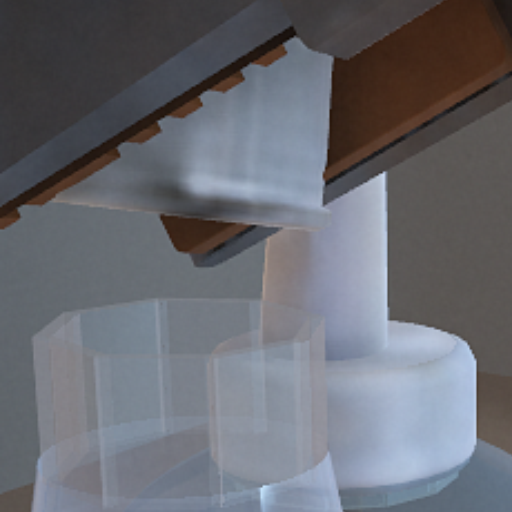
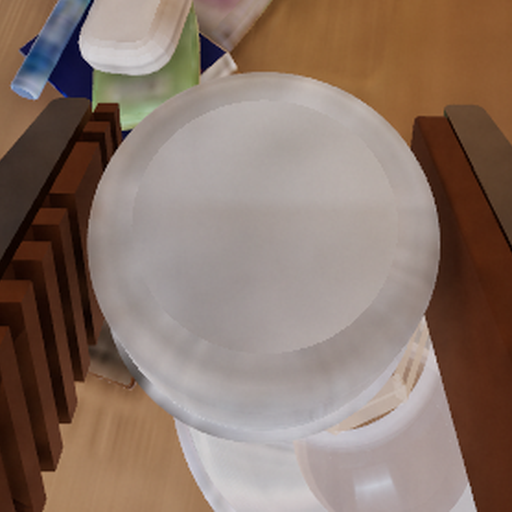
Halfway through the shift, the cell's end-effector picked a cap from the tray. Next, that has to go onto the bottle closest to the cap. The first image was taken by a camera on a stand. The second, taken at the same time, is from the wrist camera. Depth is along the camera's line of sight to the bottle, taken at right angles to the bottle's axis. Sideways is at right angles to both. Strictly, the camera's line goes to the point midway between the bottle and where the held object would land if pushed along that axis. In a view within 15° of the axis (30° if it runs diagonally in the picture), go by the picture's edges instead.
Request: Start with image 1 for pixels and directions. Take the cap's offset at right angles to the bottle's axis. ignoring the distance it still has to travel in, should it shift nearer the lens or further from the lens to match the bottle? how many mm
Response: further from the lens, 3 mm
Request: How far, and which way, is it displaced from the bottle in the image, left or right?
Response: 3 mm left
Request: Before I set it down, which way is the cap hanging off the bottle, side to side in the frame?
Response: Left
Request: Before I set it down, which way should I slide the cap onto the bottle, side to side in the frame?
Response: Right
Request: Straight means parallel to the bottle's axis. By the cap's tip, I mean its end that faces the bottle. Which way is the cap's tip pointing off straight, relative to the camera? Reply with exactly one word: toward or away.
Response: toward
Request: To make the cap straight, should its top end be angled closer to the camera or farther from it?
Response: It should be angled closer to the camera.
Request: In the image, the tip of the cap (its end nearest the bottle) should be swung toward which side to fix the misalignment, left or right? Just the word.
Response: right
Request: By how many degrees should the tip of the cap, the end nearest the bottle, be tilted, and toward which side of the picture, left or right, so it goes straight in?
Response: 8° to the right
